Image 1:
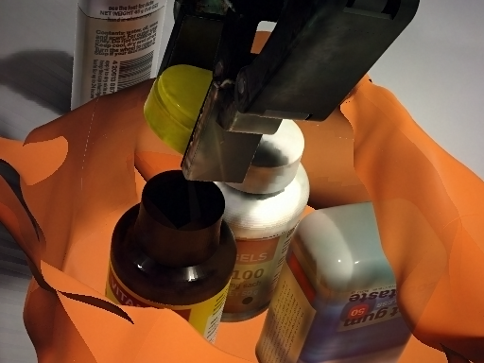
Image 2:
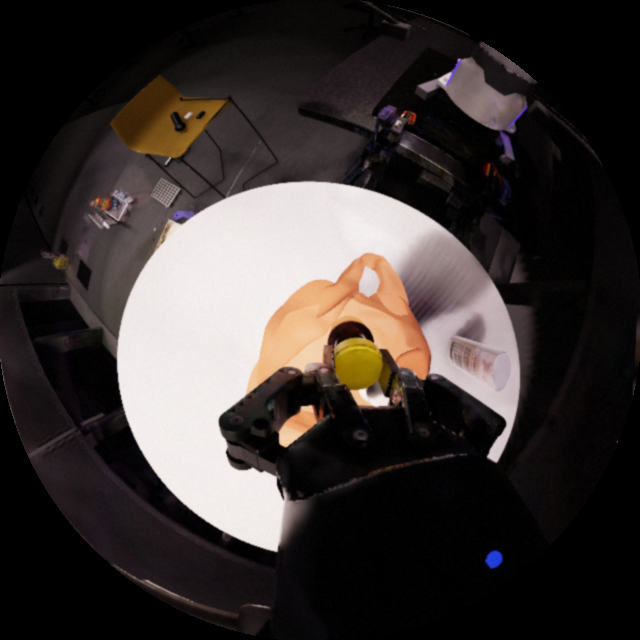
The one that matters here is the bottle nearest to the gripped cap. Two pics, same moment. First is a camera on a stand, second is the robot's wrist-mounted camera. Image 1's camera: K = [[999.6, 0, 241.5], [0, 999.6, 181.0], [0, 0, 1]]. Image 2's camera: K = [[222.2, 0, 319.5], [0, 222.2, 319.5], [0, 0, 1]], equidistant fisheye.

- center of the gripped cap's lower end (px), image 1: (196, 129)
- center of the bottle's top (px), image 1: (183, 199)
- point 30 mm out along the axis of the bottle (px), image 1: (194, 141)
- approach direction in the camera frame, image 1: [-0.17, 0.70, 0.70]
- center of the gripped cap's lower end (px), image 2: (355, 360)
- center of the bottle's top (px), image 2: (352, 350)
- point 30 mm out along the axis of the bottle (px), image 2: (354, 358)
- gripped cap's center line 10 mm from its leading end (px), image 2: (356, 367)
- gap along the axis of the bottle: 35.2 mm
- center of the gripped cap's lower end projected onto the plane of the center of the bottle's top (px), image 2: (352, 350)
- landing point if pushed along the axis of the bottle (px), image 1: (182, 198)
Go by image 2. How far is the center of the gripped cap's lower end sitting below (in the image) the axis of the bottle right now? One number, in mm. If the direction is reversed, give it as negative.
-0.1
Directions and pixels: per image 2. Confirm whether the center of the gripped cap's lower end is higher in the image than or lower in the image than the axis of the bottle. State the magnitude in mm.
0.1 mm higher
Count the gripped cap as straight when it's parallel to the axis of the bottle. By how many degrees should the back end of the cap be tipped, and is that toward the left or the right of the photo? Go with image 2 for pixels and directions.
3°, toward the left.
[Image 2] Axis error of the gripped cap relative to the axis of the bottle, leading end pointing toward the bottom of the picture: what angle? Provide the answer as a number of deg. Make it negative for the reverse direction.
-19
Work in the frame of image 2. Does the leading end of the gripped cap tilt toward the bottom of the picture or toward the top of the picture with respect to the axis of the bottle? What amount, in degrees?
19° up
